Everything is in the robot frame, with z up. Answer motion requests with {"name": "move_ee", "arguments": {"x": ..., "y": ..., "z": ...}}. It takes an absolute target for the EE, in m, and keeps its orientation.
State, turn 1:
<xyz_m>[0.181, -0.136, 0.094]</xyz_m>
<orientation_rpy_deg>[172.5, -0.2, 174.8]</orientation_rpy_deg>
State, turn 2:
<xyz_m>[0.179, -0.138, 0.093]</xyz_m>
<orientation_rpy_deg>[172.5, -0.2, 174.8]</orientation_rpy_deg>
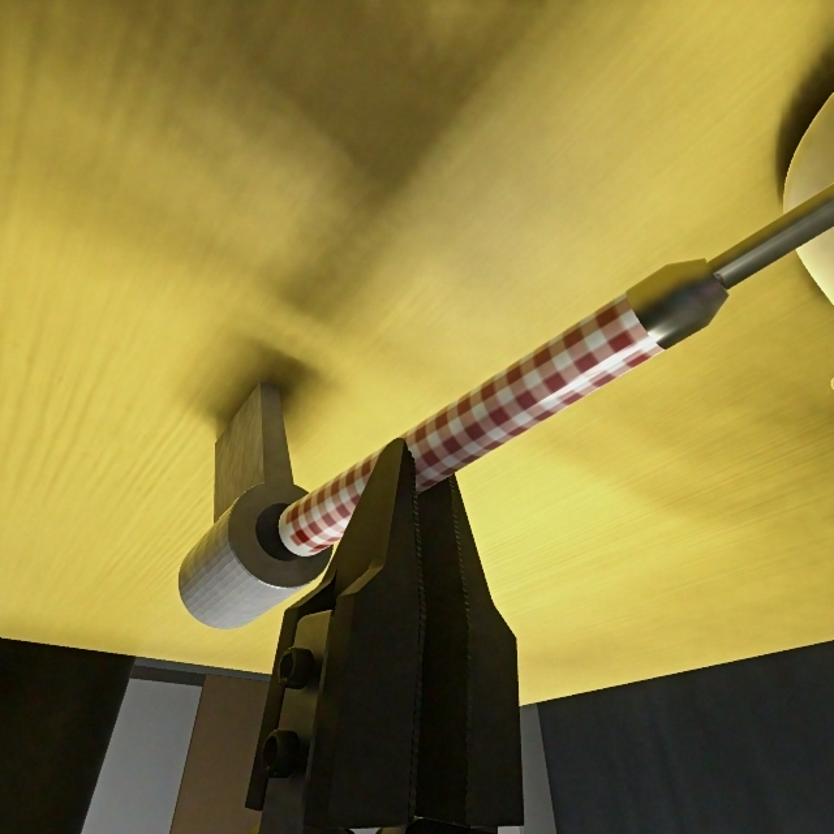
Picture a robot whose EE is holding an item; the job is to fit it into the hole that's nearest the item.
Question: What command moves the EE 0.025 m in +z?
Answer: {"name": "move_ee", "arguments": {"x": 0.179, "y": -0.138, "z": 0.118}}

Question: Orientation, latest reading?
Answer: [172.5, -0.2, 174.8]
